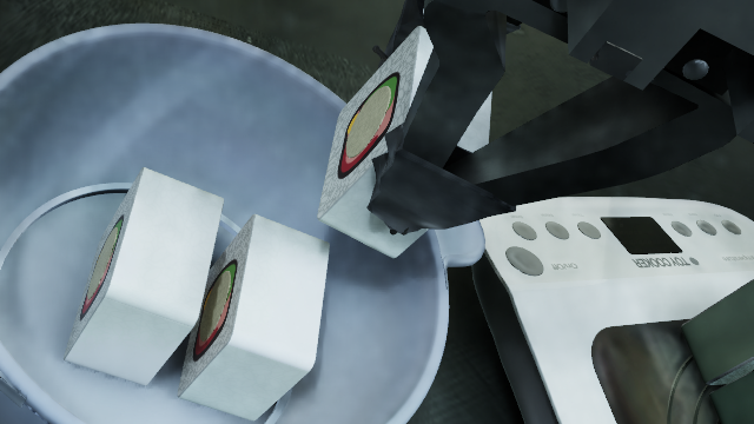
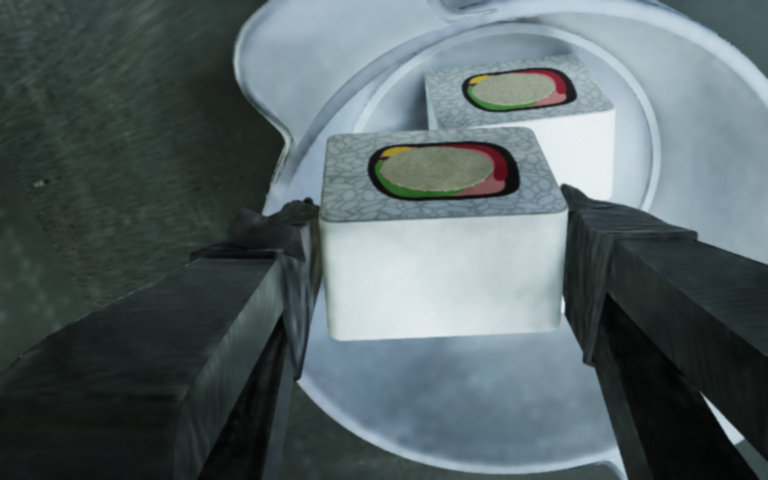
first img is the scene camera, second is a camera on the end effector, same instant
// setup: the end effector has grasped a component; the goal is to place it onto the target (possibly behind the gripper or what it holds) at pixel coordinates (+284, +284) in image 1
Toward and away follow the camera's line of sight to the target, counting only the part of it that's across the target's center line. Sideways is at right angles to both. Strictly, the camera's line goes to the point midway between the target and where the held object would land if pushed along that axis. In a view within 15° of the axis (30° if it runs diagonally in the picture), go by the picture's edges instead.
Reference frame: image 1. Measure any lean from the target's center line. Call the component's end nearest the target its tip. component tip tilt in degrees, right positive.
-2.8
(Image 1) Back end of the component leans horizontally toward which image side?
Right
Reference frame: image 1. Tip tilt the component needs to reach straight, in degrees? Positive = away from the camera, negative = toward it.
+2.8°
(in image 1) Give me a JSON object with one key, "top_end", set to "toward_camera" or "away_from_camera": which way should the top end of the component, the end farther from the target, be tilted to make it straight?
{"top_end": "toward_camera"}
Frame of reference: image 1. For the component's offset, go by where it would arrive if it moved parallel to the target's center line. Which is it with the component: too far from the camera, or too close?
Too far from the camera, 19.6 mm.
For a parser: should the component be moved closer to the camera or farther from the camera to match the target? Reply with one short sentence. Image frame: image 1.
It should be moved closer to the camera.
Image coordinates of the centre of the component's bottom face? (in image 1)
[296, 202]
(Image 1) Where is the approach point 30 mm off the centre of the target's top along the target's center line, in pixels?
[342, 221]
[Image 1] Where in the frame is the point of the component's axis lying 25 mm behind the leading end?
[348, 147]
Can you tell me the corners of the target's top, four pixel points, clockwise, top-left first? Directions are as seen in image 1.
[254, 211], [331, 240], [316, 363], [232, 335]
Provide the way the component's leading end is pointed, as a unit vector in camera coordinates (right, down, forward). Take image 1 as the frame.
[-0.54, 0.51, 0.67]
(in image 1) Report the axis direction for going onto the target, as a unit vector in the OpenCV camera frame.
[-0.49, 0.51, 0.71]
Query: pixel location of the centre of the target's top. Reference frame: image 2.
[528, 166]
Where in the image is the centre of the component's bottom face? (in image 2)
[426, 193]
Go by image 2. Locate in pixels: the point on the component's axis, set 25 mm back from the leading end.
[435, 249]
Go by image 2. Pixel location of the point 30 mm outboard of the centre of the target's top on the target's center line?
[560, 239]
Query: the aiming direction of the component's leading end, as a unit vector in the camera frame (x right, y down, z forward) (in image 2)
[-0.02, -0.46, 0.89]
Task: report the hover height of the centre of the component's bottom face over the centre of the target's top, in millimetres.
3.6 mm
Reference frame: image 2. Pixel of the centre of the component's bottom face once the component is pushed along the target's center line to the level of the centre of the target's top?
[424, 185]
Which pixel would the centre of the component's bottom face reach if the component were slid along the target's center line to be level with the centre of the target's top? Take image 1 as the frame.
[290, 209]
